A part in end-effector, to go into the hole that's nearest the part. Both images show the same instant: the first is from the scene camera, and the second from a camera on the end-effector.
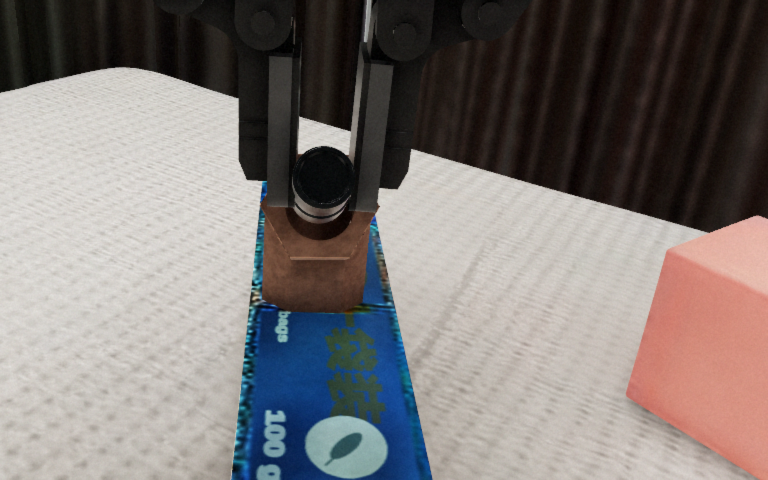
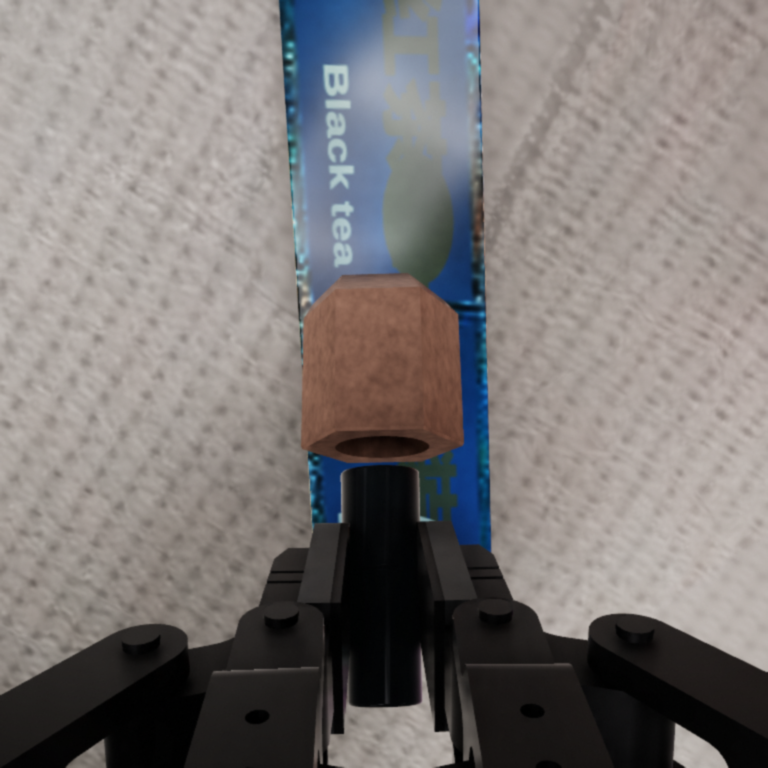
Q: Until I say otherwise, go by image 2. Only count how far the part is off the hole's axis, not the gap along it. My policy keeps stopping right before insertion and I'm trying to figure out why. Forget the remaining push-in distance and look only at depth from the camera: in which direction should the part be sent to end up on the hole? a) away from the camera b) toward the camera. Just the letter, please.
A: a

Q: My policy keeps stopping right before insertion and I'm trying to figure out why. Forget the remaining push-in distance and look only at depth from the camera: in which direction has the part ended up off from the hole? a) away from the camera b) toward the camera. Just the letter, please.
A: b
